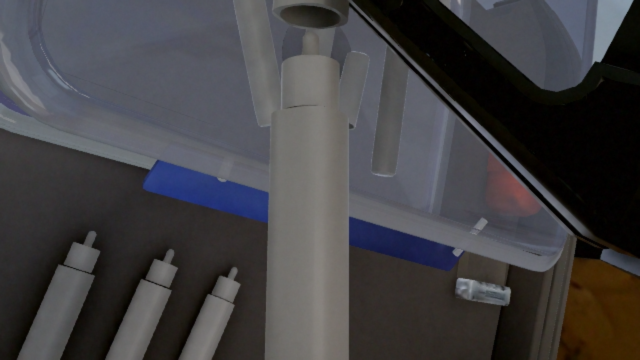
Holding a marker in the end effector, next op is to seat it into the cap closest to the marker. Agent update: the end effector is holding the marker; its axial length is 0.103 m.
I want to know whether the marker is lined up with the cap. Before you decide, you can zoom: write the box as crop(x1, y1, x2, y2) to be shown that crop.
crop(130, 0, 460, 330)
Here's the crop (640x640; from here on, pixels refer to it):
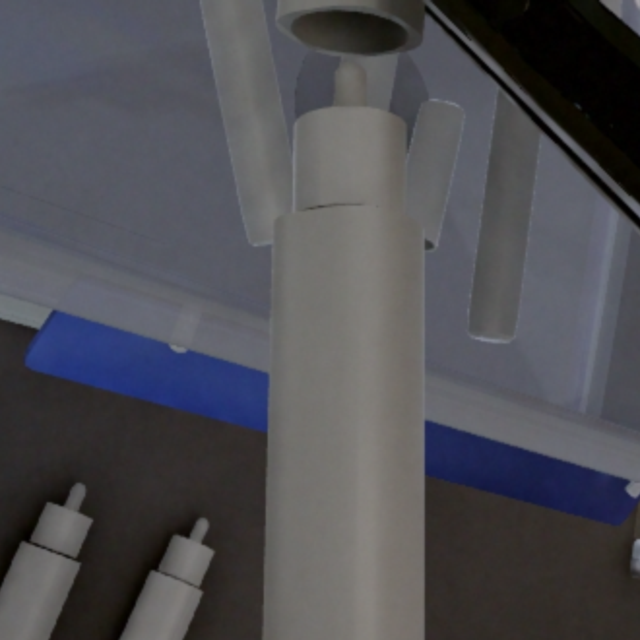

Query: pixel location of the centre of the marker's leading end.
(351, 62)

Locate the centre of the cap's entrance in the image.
(349, 33)

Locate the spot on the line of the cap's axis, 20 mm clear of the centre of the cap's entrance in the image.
(332, 245)

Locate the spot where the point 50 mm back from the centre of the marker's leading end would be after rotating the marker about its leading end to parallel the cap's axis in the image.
(308, 608)

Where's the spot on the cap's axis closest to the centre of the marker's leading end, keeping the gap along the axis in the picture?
(347, 63)

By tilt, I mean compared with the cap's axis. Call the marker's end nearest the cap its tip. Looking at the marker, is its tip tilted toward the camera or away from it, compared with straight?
away

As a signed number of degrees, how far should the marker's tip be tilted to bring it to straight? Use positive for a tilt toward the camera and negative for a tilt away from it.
+5.8°

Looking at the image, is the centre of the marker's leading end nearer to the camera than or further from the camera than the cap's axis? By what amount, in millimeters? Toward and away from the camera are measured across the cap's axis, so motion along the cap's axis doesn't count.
nearer, 0.3 mm

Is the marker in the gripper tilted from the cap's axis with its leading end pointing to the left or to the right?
left

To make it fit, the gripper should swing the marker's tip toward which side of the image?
Right

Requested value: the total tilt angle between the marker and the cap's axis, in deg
6.8°
